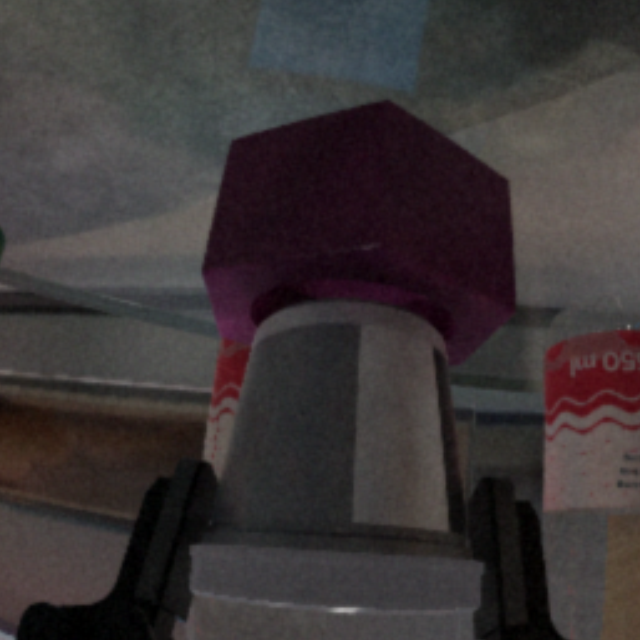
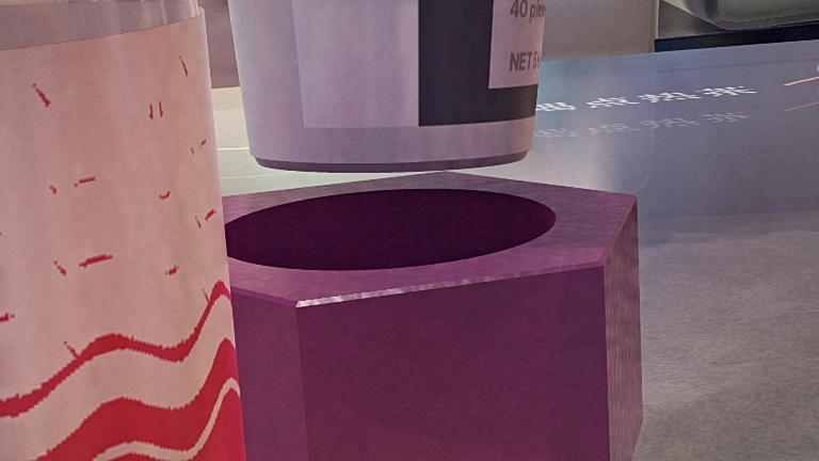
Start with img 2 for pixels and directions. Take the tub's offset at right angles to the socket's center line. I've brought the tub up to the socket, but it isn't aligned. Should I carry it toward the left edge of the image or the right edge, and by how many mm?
The left edge, 2 mm

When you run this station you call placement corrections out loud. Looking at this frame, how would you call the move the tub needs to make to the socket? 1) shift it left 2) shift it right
1

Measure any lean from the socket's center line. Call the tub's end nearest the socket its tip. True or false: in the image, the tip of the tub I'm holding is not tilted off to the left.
False

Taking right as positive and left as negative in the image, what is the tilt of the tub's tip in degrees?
-2°

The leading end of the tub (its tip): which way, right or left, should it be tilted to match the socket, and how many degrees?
Right, 2°

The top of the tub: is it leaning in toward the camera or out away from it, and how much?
Out away from the camera, 5 degrees

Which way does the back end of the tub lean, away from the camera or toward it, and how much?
Away from the camera, 5 degrees.

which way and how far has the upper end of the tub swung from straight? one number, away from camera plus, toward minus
+5°

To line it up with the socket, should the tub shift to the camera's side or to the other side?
the camera's side

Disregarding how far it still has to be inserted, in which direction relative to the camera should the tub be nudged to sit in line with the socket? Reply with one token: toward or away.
toward
